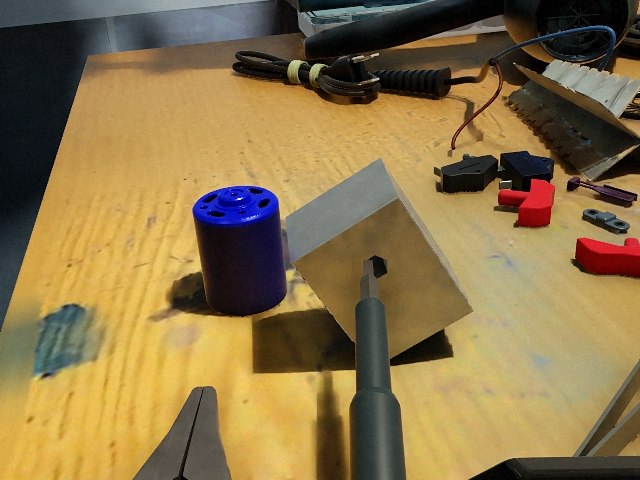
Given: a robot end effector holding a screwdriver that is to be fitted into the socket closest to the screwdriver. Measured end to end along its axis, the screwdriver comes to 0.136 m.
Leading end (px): (367, 260)
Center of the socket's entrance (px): (375, 267)
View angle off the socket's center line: 31°
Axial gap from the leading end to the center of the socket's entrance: 2.2 mm
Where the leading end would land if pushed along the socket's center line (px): (366, 256)
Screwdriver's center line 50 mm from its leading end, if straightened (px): (405, 386)

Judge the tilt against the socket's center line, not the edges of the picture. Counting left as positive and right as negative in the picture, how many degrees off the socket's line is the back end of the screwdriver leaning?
9°

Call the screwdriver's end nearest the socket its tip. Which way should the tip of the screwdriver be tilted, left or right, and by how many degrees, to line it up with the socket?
Left, 9 degrees

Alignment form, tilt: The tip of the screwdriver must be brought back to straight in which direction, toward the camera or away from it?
The tip must be brought back 7° away from the camera.

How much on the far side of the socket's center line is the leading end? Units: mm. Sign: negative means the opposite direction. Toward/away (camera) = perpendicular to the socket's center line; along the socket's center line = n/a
-3.8

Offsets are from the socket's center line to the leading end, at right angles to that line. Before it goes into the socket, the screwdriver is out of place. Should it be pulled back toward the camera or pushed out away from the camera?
Pushed out
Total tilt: 11°
